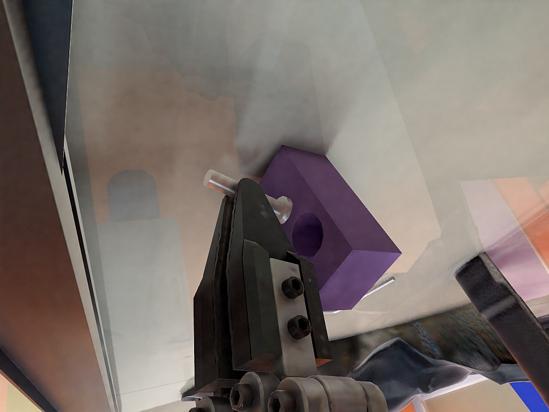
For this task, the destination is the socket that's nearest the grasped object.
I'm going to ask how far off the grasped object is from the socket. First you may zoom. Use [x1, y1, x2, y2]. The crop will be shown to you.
[160, 100, 350, 290]
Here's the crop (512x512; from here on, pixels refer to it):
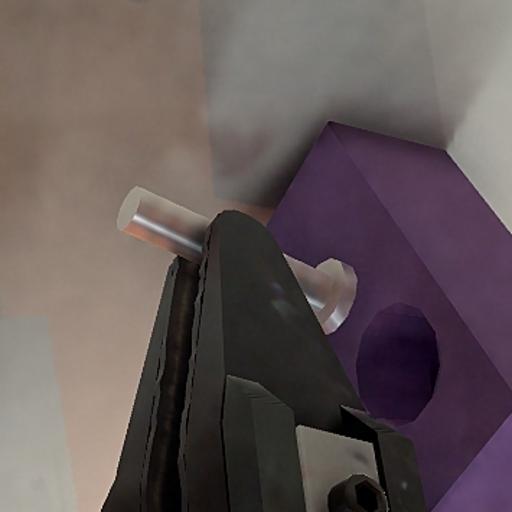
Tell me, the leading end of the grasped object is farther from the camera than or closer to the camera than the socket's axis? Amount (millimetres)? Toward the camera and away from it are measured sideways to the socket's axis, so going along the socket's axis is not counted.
6.7 mm farther
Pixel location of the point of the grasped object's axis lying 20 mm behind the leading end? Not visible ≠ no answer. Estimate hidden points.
(201, 241)
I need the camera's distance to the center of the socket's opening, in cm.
14.4 cm
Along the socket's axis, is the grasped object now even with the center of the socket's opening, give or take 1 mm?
no
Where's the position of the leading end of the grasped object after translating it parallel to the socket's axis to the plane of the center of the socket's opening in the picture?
(368, 304)
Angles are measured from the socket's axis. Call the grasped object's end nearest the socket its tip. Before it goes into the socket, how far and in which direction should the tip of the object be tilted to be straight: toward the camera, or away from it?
6° away from the camera
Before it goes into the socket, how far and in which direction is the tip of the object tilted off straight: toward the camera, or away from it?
6° toward the camera
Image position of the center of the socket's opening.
(395, 364)
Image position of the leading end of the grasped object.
(332, 300)
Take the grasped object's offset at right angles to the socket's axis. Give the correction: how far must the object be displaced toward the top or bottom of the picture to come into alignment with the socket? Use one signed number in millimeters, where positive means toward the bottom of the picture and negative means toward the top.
+7.3 mm
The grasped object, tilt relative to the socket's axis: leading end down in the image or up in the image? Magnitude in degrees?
14° down
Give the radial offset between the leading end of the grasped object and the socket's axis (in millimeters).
9.9
